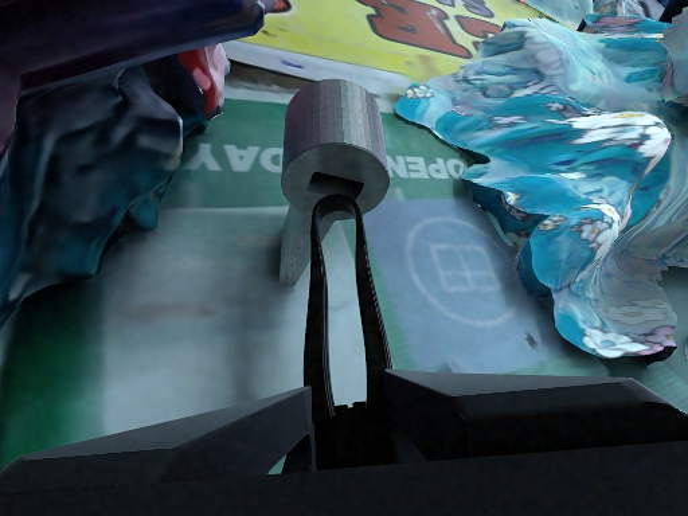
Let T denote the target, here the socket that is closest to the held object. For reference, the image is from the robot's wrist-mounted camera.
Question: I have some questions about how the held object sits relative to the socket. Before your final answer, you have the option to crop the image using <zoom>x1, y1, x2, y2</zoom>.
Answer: <zoom>240, 90, 490, 340</zoom>
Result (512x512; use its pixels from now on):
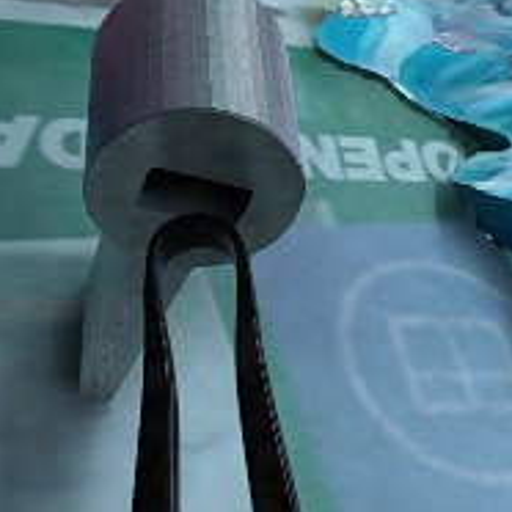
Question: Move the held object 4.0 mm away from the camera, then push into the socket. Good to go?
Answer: Not yet. That move goes the wrong way. Tilt the held object's tail end 2 degrees towards the camera, pivoting on its leading end. Twist it 25 degrees clockwise, as seen from its tail end. Move the held object 4.0 mm towards the camera. Then push it straight in.
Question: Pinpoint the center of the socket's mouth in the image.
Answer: [194, 198]
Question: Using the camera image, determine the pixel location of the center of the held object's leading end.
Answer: [194, 227]
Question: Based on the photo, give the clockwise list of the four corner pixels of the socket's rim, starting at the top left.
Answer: [150, 165], [256, 191], [235, 227], [134, 205]
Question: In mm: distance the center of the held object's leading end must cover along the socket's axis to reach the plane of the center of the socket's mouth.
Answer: 2.9 mm
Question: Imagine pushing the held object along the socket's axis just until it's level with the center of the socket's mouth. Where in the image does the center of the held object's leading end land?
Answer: [194, 214]
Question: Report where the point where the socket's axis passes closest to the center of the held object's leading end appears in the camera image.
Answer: [195, 210]
